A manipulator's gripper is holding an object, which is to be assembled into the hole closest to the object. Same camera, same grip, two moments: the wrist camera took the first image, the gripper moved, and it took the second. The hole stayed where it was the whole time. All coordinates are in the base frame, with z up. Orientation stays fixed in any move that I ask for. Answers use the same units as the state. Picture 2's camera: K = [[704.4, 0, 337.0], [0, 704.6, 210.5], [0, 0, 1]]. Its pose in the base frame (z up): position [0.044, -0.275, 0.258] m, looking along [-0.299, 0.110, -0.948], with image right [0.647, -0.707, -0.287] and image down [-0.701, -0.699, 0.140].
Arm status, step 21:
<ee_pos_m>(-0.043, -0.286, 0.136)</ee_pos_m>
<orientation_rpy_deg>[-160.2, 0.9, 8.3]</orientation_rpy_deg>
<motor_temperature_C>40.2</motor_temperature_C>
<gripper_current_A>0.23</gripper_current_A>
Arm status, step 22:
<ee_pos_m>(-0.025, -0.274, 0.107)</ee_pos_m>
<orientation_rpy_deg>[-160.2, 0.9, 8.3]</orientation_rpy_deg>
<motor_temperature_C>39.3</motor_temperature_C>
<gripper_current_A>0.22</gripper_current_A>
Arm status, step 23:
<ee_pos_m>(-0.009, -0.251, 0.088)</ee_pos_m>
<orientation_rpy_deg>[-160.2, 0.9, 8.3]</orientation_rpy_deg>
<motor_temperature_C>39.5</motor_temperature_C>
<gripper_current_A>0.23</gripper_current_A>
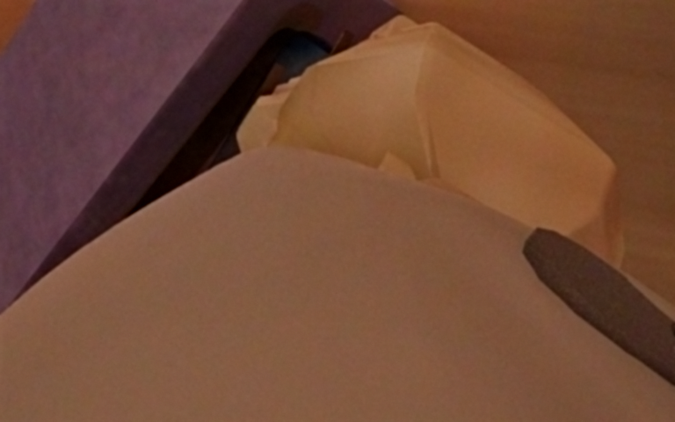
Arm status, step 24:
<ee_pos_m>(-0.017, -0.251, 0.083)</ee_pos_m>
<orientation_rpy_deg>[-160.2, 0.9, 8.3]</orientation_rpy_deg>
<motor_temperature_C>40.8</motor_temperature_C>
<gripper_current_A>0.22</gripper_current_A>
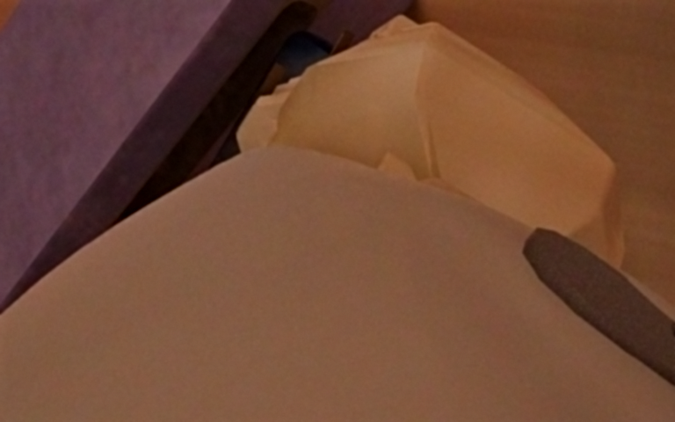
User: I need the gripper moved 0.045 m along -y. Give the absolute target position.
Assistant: (-0.017, -0.296, 0.083)
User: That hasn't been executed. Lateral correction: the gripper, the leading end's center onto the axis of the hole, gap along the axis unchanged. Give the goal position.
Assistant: (-0.015, -0.251, 0.082)
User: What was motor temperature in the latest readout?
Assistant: 40.8 C
